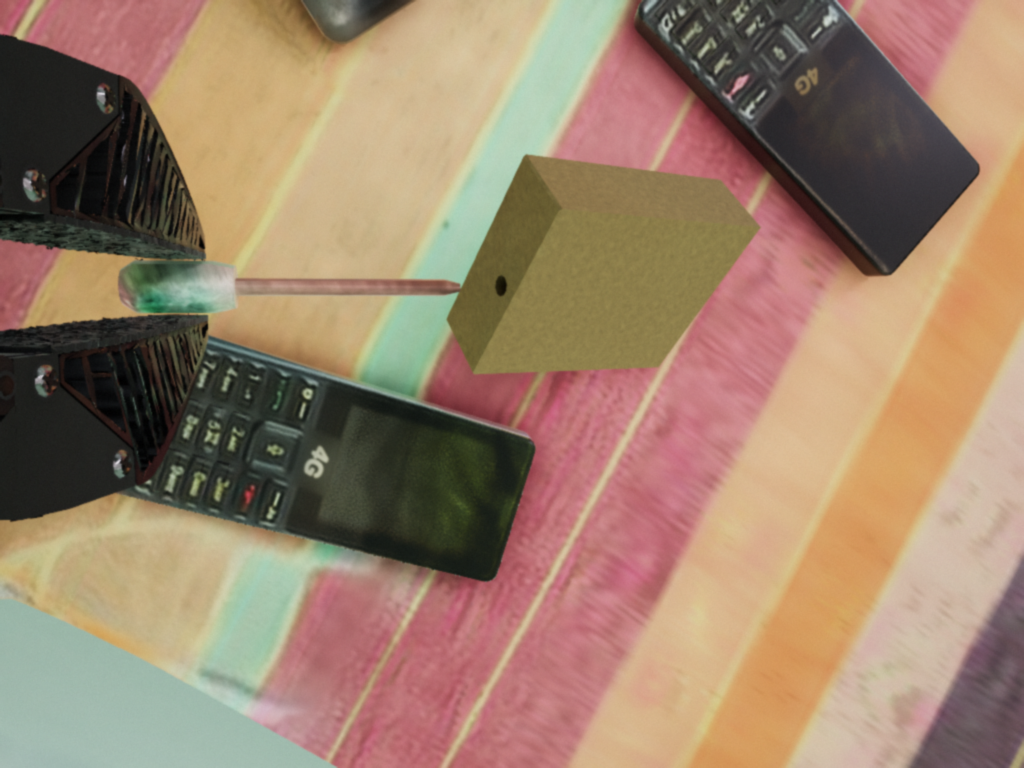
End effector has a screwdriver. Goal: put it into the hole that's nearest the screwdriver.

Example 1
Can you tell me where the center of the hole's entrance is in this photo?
(500, 285)
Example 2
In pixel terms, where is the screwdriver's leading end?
(460, 287)
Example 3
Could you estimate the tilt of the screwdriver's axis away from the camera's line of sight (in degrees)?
82
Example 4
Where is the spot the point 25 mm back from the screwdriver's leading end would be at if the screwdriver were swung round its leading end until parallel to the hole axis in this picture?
(363, 285)
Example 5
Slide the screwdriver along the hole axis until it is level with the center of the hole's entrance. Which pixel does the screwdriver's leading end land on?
(483, 288)
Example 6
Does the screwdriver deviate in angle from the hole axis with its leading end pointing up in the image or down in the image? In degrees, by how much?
1 degree up
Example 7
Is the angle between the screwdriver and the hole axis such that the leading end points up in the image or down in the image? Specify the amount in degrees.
1 degree up
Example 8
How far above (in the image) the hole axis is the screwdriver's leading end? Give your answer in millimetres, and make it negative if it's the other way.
-1
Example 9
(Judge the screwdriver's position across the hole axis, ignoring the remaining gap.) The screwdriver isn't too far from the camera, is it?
Yes, it is.
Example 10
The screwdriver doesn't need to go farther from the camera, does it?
No, it doesn't.
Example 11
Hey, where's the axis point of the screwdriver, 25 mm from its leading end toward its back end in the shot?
(354, 287)
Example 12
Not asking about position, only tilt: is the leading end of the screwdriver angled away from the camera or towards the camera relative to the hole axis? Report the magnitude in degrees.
22 degrees towards
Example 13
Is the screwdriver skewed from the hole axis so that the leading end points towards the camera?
yes
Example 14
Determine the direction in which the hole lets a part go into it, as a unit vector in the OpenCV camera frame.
[0.83, -0.04, 0.55]
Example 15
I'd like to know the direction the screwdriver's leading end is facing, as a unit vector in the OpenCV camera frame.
[0.98, -0.02, 0.19]
